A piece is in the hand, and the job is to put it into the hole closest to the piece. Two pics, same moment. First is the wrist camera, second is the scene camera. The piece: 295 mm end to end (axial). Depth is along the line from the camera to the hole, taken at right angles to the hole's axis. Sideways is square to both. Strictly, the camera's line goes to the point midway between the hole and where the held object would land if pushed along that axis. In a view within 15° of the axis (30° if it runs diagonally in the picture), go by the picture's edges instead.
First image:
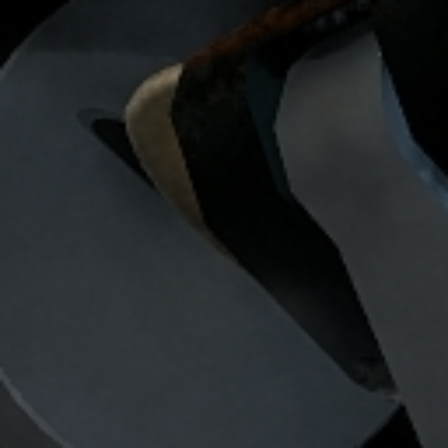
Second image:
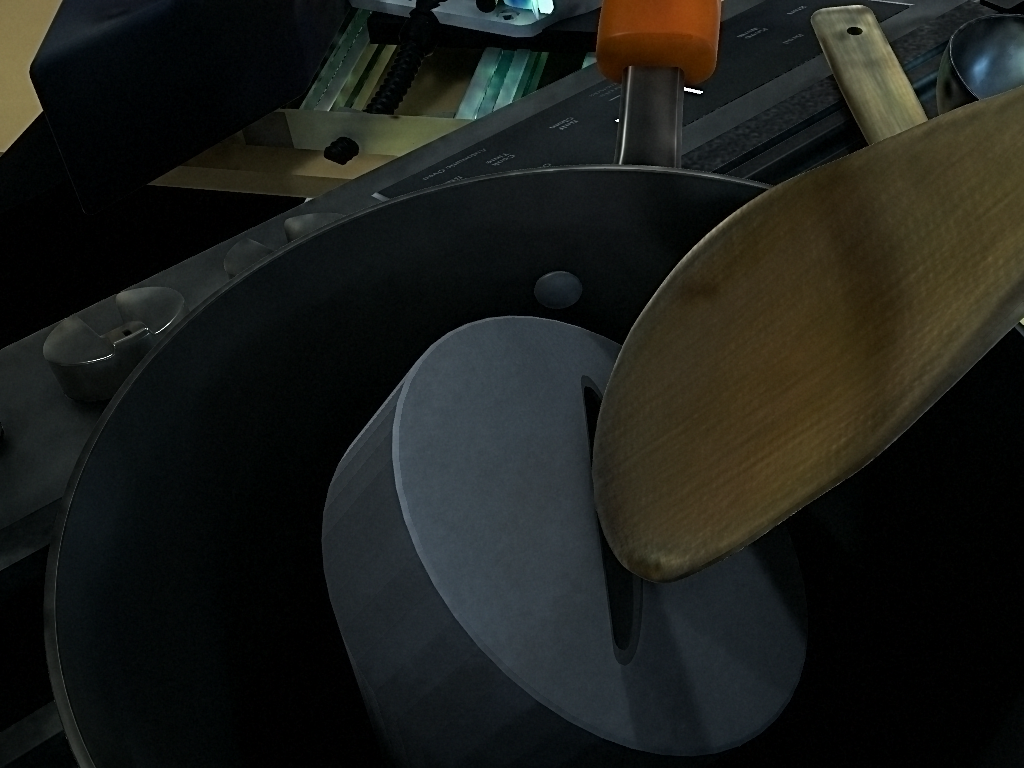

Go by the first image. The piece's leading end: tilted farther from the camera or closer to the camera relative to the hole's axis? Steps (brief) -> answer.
Leading end at [207, 226]
10 mm back along its center line: [236, 218]
If it were straight, that would be at [232, 220]
The difference has a component of 4.8 px farther from the camera
At about 5.52 px/mm, that's 4.8 / 5.52 = 0.9 mm
Its tail end leans asin(0.9 / 10) = 5° that way, so its leading end points closer to the camera
So: closer
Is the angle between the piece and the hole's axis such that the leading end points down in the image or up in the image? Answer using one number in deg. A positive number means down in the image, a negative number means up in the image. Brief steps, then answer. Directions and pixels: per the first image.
Leading end at [207, 226]
10 mm back along its center line: [236, 218]
If it were straight, that would be at [232, 220]
The difference has a component of 1.0 px up in the image
At about 5.94 px/mm, that's 1.0 / 5.94 = 0.2 mm
Its tail end leans asin(0.2 / 10) = 1° that way, so its leading end points down in the image
So: +1
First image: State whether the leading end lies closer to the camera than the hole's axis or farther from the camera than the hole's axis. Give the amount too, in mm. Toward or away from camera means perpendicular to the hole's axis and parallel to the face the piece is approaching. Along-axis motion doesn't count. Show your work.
The first image: leading end at [207, 226], hole at [230, 223]
The second image: leading end at [601, 490], hole at [616, 510]
Let g be the gap along the axis, d the offset away from the first image's camera, and s the offset downward in the first image
s ≈ -0.4 mm
In the first image it looks -3.9 mm out along the axis: 0.43 g + 0.9 d = -3.9
In the second image it looks 0.4 mm out along the axis: 0.77 g + 0.08 d - 0.64 s = 0.4
Solving: g = 0.7 mm, d = -4.7 mm
So: closer, 4.7 mm
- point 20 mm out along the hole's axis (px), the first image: [282, 210]
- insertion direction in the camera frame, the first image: [-0.61, 0.17, 0.77]
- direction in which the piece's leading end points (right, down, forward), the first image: [-0.67, 0.20, 0.71]
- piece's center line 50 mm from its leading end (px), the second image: [798, 347]
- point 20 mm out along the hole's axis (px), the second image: [681, 453]
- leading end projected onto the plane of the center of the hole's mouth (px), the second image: [600, 492]
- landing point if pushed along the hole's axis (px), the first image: [205, 226]
